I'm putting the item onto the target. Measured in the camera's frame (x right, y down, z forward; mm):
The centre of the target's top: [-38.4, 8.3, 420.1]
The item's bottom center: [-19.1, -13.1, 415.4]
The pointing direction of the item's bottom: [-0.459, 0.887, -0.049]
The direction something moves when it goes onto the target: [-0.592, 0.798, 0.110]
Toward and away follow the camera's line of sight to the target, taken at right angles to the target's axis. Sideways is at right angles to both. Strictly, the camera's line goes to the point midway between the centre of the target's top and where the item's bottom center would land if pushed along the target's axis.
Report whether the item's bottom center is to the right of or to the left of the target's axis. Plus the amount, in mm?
Right, 3 mm

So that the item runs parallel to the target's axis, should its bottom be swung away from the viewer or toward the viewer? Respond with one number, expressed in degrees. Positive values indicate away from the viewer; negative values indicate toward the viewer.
10

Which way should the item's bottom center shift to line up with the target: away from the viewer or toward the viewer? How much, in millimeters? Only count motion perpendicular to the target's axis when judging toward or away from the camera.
Away, 2 mm

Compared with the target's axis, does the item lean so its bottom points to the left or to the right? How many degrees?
Right, 9°
